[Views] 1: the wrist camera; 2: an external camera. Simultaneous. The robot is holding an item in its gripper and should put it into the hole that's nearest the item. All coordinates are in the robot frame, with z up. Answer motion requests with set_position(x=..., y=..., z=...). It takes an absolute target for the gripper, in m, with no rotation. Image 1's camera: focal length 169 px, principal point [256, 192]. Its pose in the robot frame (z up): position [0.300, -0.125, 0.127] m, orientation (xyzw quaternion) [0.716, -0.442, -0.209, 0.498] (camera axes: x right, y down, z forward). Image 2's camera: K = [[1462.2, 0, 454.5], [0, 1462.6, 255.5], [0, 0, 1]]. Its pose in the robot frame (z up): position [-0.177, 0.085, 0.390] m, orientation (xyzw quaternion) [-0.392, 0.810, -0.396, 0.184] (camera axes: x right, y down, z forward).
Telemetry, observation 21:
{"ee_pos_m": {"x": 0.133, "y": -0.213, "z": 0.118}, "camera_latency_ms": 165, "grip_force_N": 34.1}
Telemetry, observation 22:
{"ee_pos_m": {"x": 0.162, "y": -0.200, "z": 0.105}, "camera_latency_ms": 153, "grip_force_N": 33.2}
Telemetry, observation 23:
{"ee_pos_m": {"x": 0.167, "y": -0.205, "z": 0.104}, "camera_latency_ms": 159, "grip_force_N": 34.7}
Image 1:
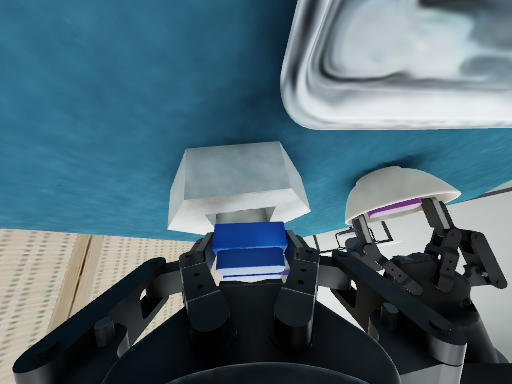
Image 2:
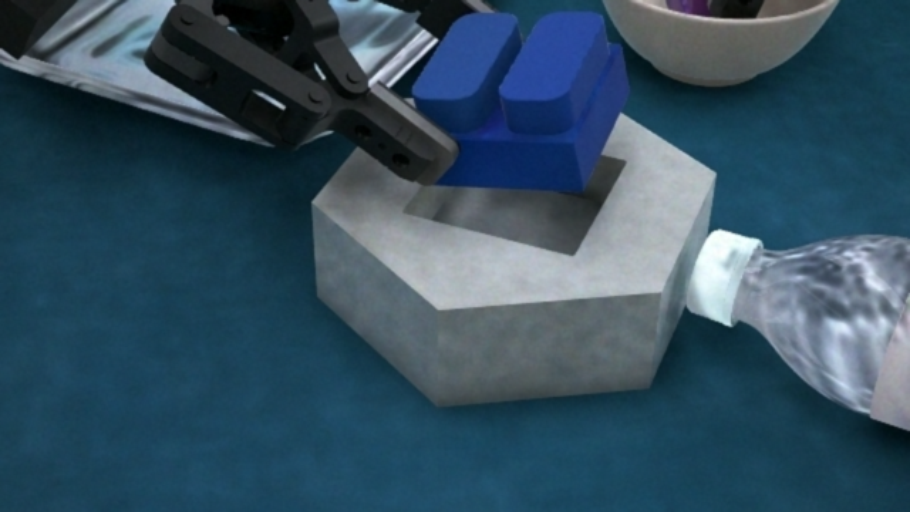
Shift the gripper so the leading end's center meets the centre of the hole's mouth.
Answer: set_position(x=0.165, y=-0.199, z=0.087)

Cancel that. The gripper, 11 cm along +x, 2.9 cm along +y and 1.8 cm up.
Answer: set_position(x=0.277, y=-0.176, z=0.122)

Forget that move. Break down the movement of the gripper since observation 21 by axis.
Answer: {"x": 0.034, "y": 0.008, "z": -0.014}
